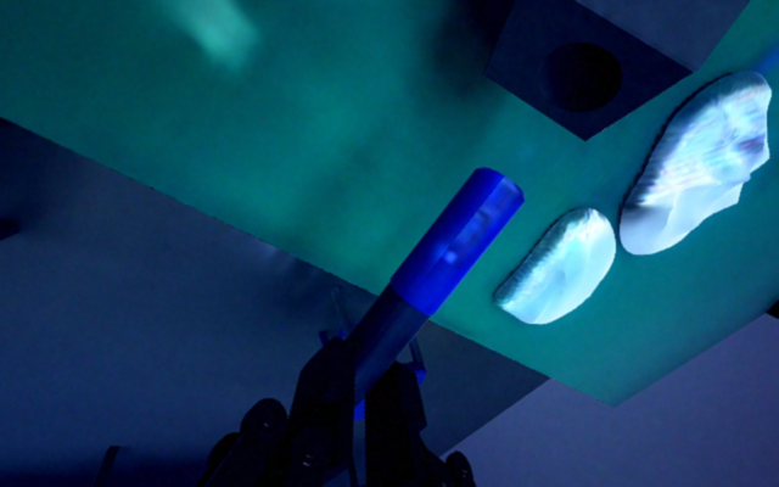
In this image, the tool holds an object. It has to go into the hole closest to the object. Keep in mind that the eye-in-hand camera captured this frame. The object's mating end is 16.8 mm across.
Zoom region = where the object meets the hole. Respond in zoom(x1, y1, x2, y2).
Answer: zoom(230, 0, 690, 460)
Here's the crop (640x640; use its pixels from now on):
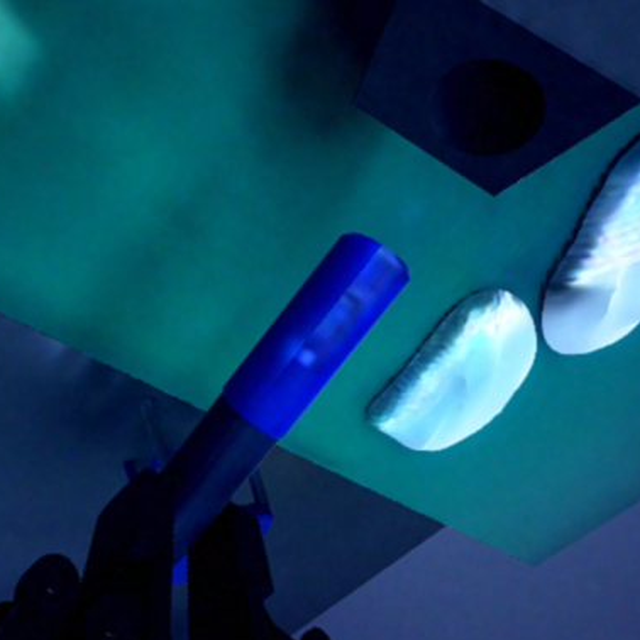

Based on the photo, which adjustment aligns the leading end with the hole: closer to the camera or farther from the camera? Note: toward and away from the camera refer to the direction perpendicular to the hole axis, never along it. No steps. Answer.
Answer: closer

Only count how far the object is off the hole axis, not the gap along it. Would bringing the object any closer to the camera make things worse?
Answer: No

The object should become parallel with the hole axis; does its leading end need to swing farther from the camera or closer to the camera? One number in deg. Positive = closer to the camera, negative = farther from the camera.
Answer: -10

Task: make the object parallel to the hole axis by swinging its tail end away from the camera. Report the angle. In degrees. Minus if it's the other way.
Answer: -10
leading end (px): (377, 253)
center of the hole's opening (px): (480, 113)
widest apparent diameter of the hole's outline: 119 px
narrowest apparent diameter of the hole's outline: 96 px
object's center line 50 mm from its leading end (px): (233, 436)
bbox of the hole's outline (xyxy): [427, 60, 545, 155]
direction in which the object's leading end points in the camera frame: [0.58, -0.79, -0.18]
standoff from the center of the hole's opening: 31.6 mm
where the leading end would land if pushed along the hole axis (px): (469, 130)
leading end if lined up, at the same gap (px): (381, 244)
